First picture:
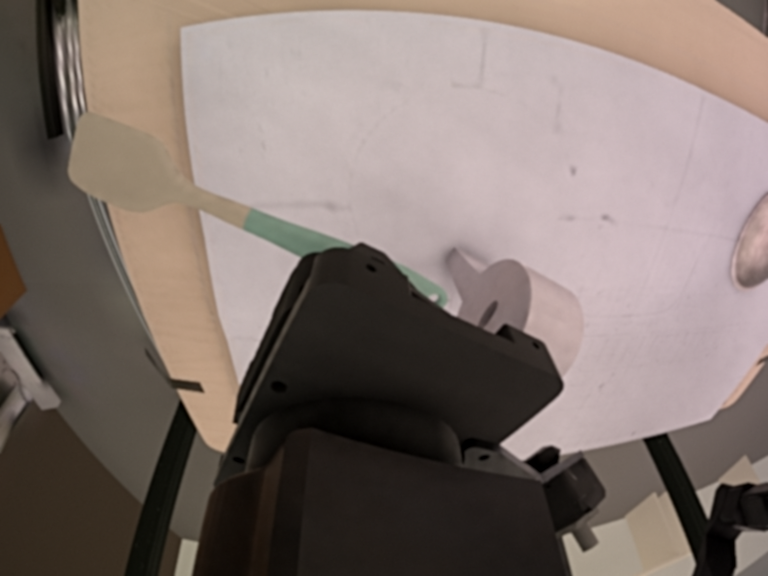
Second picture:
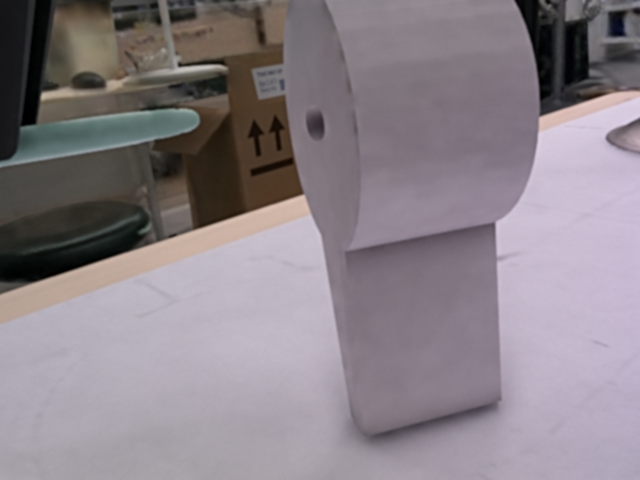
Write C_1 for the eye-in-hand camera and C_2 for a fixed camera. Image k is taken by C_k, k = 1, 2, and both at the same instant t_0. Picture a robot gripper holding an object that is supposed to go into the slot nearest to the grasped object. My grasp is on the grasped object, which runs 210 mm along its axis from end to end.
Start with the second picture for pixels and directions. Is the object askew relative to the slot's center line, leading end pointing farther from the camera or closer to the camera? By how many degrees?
closer, 1 deg
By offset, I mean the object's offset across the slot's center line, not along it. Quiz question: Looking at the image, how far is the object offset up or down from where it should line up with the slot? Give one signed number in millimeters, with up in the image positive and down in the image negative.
+5.3 mm
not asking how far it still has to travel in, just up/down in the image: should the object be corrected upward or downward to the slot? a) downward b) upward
a
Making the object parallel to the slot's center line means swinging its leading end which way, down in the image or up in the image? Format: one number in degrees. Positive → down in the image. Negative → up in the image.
+1
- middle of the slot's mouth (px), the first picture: (487, 315)
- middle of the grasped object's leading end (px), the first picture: (446, 303)
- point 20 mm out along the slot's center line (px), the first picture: (459, 303)
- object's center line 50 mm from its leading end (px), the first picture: (358, 265)
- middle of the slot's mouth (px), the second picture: (314, 123)
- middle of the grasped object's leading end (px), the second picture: (199, 118)
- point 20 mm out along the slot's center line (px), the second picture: (239, 134)
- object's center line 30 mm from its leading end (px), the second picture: (73, 137)
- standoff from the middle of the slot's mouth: 29.3 mm
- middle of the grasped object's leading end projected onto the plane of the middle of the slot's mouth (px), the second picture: (312, 102)
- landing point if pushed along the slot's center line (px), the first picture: (489, 322)
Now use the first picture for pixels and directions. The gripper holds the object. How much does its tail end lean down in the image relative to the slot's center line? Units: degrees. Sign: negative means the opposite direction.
-1
